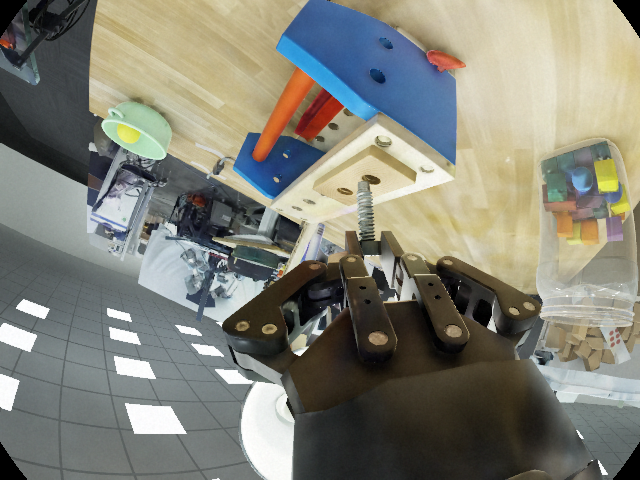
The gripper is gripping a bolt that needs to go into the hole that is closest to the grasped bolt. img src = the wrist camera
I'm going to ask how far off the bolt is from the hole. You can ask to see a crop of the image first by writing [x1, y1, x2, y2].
[320, 140, 420, 240]
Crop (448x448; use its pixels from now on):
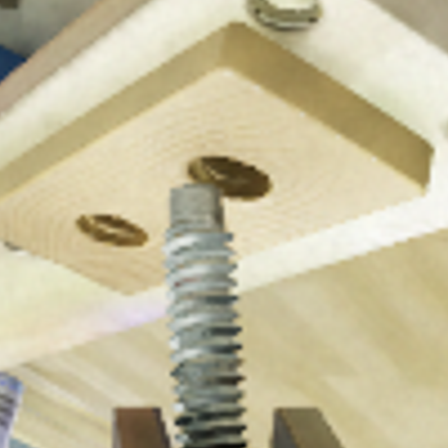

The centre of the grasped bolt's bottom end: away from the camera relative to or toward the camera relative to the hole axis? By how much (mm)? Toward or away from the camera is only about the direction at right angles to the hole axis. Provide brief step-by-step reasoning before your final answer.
Leading end at (194, 189), hole at (229, 179)
Gap along the axis ≈ 3.8 mm
Pushed straight in, it lands at (199, 169)
Its miss has a component of 2.5 px toward the camera
Scale that way ≈ 2.9 px/mm
Offset = 2.5 / 2.9 = 0.9 mm
Answer: 0.9 mm toward

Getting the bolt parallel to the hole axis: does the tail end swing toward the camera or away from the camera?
Toward

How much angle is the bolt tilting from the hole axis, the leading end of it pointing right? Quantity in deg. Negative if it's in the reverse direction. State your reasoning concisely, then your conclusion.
Leading end at (194, 189)
30 mm back along its center line: (208, 379)
If it were straight, that would be at (149, 367)
The difference has a component of 60.8 px right
At about 6.71 px/mm, that's 60.8 / 6.71 = 9.1 mm
Its tail end leans asin(9.1 / 30) = 18° that way, so its leading end points left
Answer: -18
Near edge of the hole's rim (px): (234, 159)
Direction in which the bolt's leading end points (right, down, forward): [-0.04, -0.99, 0.10]
